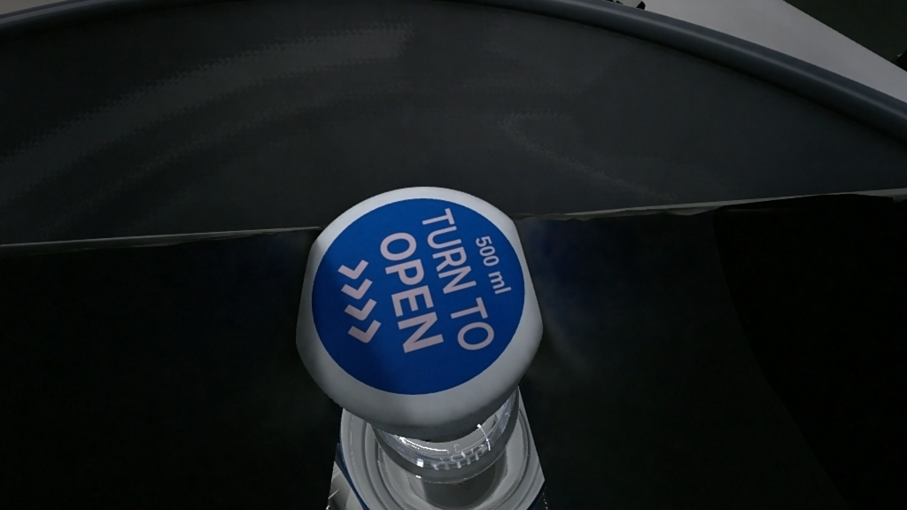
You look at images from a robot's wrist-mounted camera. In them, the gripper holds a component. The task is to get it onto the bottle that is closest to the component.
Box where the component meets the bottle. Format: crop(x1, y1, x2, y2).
crop(220, 150, 580, 510)
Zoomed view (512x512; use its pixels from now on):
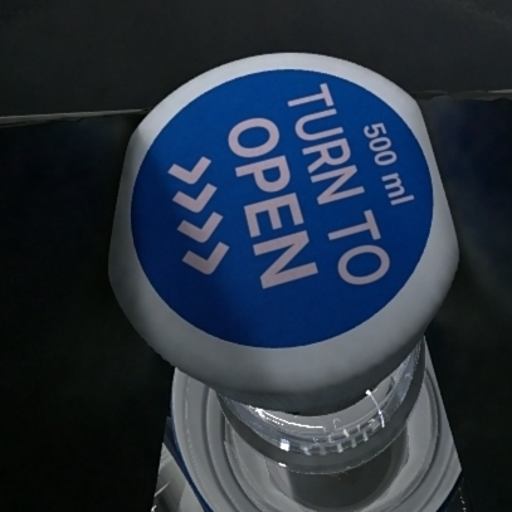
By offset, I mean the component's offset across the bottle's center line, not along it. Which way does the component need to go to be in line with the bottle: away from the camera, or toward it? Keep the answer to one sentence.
It needs to go toward the camera.
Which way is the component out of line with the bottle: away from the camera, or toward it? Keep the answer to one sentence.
It is out of line away from the camera.
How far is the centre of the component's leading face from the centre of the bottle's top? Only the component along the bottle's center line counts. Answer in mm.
Can't tell exactly when looking along the axis: roughly 1 to 12 mm. A side view would help.
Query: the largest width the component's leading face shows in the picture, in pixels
291
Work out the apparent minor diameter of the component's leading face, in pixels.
278
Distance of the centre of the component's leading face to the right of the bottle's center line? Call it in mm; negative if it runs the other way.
0
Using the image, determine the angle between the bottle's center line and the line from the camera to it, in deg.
14.1
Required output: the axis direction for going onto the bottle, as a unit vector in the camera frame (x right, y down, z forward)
[0.02, 0.52, 0.85]
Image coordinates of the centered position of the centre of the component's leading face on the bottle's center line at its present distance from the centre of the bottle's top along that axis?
[306, 292]
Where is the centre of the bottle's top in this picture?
[311, 316]
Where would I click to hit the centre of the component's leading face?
[296, 252]
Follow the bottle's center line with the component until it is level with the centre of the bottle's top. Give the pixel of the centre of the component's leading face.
[302, 281]
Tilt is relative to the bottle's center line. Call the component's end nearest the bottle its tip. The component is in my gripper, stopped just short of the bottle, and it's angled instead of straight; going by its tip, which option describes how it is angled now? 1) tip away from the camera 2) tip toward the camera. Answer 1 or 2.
1
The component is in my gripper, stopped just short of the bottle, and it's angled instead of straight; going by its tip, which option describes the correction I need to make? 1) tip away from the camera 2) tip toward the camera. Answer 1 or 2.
2
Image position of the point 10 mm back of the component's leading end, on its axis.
[289, 219]
